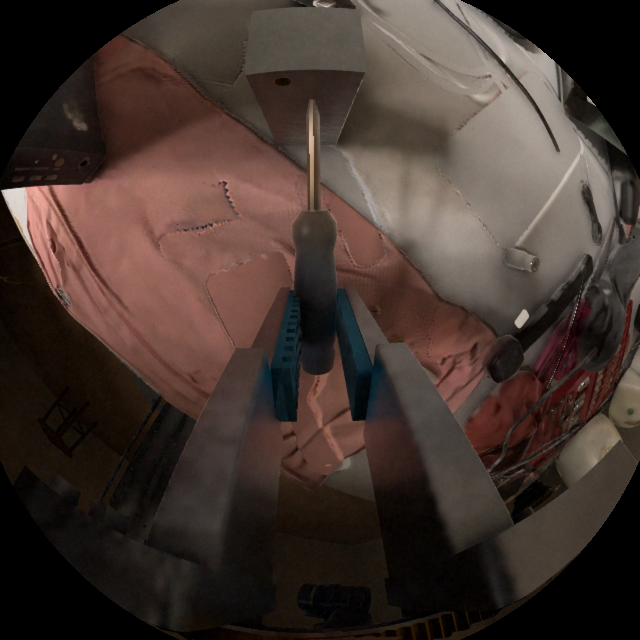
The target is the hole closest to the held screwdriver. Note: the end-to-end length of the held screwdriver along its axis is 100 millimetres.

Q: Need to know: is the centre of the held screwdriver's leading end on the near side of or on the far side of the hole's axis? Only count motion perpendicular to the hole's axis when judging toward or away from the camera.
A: far side
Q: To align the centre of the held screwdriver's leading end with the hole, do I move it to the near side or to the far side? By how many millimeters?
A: near side, 7.5 mm
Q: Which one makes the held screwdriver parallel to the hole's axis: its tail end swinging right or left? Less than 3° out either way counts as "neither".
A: neither
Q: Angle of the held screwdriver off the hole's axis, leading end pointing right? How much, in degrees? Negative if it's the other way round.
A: -1
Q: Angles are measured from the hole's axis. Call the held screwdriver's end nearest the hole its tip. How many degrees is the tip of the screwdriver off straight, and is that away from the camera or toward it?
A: 9°, toward the camera
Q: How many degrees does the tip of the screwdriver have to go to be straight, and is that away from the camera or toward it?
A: 9°, away from the camera
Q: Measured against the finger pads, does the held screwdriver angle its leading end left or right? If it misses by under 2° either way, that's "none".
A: none
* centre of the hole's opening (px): [282, 81]
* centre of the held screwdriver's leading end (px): [312, 99]
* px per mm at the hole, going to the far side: 1.8
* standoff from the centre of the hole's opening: 2.2 mm
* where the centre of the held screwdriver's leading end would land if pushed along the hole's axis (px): [312, 93]
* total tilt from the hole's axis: 9°
